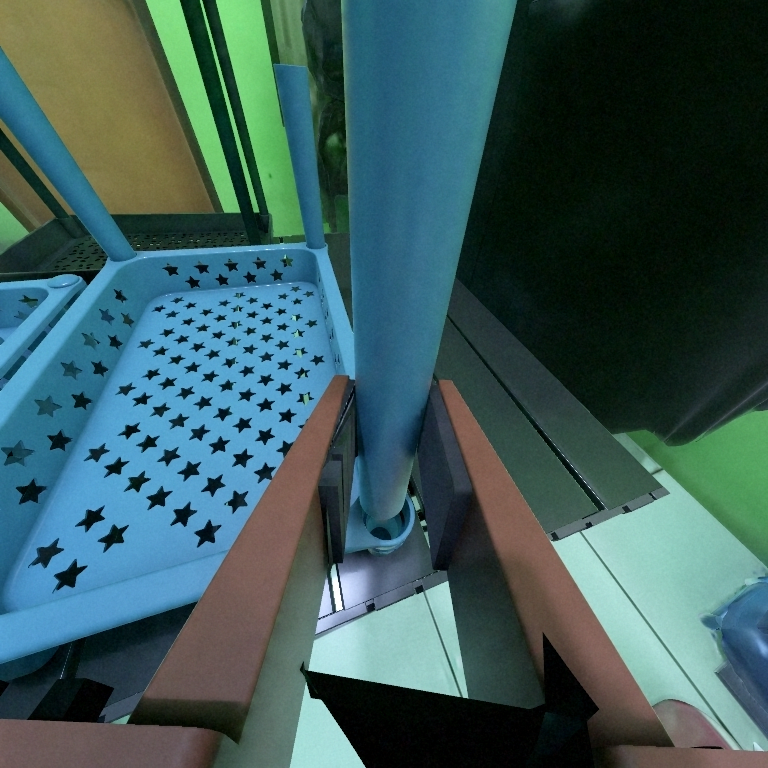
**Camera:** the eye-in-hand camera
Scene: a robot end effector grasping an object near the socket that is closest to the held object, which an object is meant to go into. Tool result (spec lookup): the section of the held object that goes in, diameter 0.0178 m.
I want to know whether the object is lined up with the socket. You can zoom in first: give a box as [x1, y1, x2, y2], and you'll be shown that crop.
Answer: [240, 340, 450, 550]
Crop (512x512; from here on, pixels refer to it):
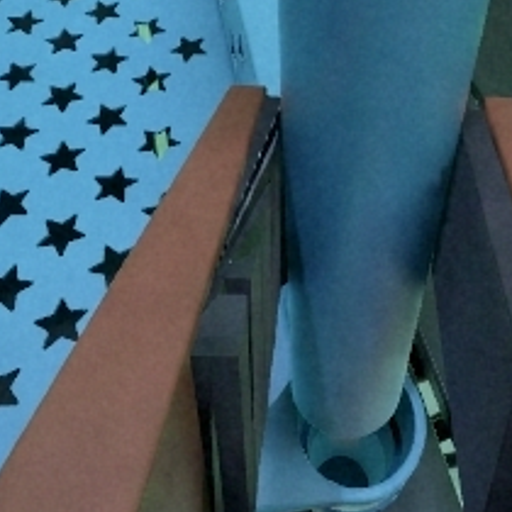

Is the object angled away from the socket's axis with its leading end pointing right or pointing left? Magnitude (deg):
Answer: 0°

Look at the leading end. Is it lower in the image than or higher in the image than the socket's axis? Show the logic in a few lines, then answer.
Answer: Leading end at [346, 386], socket at [356, 419]
Gap along the axis ≈ 6.2 mm
Pushed straight in, it lands at [344, 397]
Its miss has a component of 22.6 px toward the top of the picture
Scale that way ≈ 6.44 px/mm
Offset = 22.6 / 6.44 = 3.5 mm
Final answer: higher

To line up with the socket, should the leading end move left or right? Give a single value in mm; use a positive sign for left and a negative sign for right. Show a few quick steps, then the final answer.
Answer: Leading end at [346, 386], socket at [356, 419]
Gap along the axis ≈ 6.2 mm
Pushed straight in, it lands at [344, 397]
Its miss has a component of 12.3 px left
Scale that way ≈ 5.96 px/mm
Offset = 12.3 / 5.96 = 2.1 mm
Final answer: -2.1

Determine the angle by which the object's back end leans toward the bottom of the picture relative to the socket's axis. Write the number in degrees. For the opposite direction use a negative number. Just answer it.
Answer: -14

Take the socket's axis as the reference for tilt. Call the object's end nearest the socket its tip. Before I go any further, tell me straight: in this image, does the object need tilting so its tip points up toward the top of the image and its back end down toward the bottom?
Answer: Yes
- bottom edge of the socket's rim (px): [357, 488]
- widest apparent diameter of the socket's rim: 128 px
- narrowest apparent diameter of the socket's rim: 116 px
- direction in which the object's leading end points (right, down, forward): [-0.05, 0.80, 0.60]
